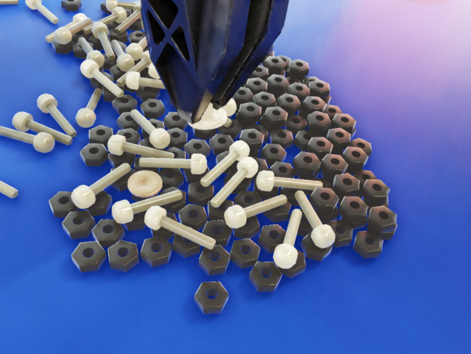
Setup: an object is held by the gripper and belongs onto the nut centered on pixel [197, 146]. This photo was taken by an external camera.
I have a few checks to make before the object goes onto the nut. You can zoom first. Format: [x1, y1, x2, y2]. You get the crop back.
[150, 90, 280, 220]
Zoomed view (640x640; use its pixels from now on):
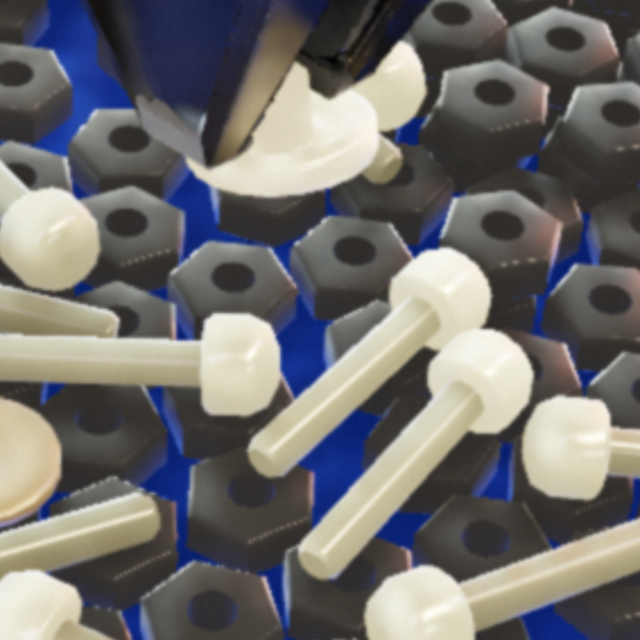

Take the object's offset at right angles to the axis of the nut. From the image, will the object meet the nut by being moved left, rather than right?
Yes

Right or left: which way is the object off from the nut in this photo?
It's off to the right.
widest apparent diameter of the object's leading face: 191 px
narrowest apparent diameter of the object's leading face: 91 px
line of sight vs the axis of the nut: 47°
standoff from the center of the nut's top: 15.1 mm
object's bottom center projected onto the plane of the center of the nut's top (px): (269, 329)
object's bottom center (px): (282, 148)
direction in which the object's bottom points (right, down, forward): [0.04, 0.82, 0.57]

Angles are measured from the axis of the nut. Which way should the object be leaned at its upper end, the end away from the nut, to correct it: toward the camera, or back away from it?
Toward the camera

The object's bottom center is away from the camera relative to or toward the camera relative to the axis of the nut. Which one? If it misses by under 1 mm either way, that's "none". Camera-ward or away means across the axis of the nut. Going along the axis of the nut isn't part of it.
toward

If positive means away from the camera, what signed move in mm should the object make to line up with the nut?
+4.7 mm
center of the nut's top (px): (233, 277)

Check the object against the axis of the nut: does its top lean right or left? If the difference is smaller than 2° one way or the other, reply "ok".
left
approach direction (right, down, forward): [-0.10, 0.69, 0.72]
